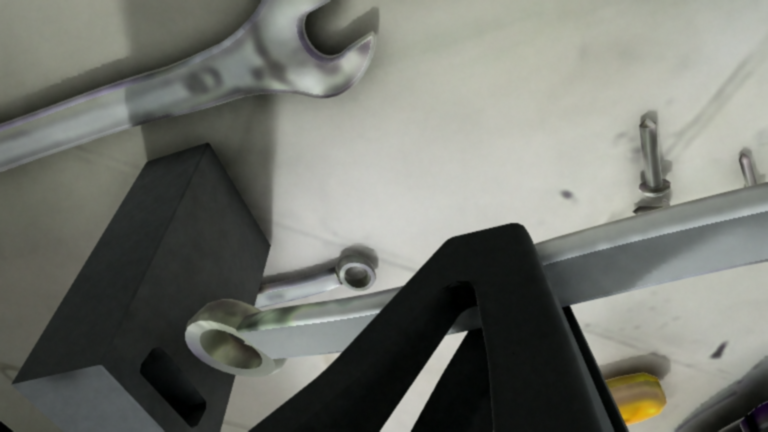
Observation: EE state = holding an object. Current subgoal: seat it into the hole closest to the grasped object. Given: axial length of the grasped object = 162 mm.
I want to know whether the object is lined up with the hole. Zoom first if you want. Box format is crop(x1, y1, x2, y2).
crop(90, 42, 480, 432)
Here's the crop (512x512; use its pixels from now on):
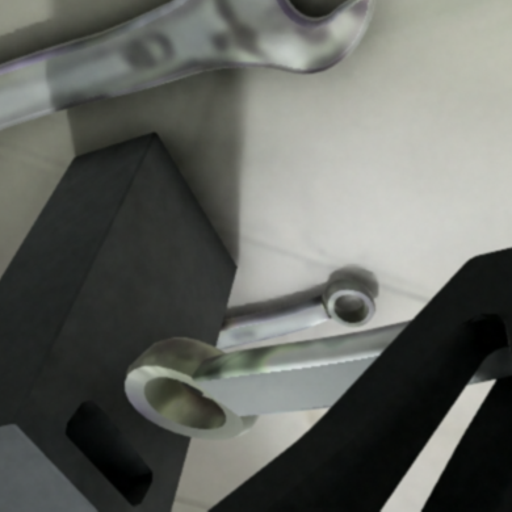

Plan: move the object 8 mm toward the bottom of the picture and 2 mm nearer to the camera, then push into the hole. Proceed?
No. Swing the object's back end 16° further from the camera, pivoting on its leading end. Then make that move, and slide it straight in.
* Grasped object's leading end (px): (148, 398)
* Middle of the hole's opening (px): (112, 453)
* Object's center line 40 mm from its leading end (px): (325, 359)
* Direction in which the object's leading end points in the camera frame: [-0.83, 0.25, 0.49]
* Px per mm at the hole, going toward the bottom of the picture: 5.7
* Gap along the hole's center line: 7 mm
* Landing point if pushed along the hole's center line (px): (113, 406)
